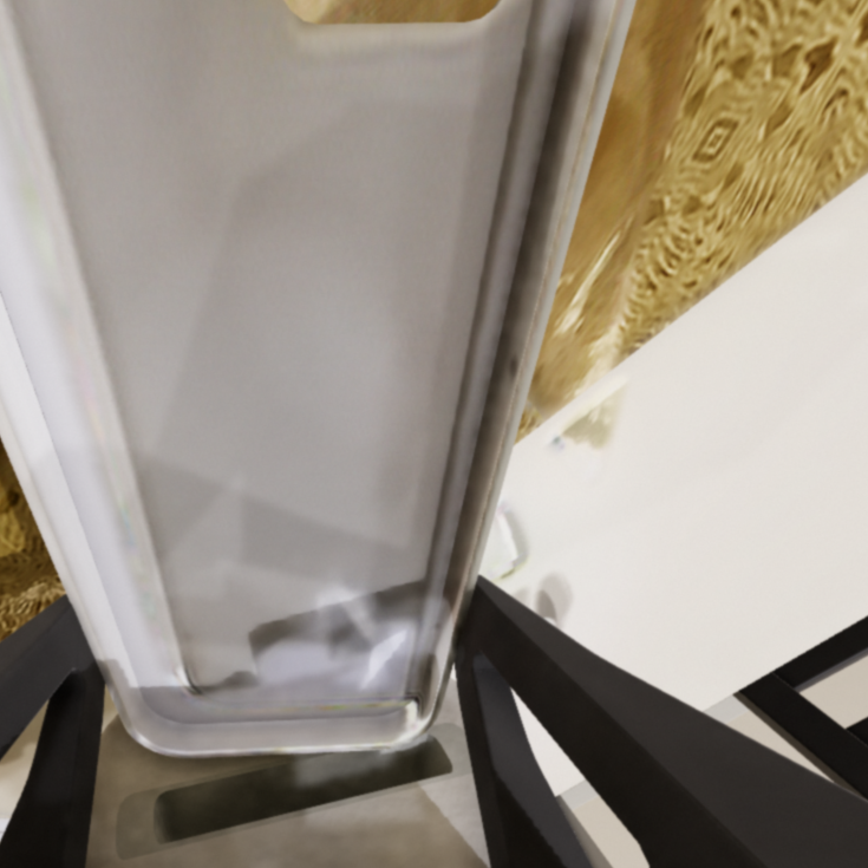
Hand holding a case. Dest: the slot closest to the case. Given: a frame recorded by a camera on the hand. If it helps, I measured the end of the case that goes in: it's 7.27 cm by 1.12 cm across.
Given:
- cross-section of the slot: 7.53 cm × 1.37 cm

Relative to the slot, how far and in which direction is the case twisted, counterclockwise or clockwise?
It's twisted 13° clockwise.
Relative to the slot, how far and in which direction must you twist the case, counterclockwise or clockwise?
Twist it 13° counterclockwise.
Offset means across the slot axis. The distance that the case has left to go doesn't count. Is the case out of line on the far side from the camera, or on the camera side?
On the far side from the camera, 8 mm.
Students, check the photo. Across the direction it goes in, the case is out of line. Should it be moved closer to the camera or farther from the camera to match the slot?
Closer
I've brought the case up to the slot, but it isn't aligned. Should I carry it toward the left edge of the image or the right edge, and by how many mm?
The right edge, 5 mm
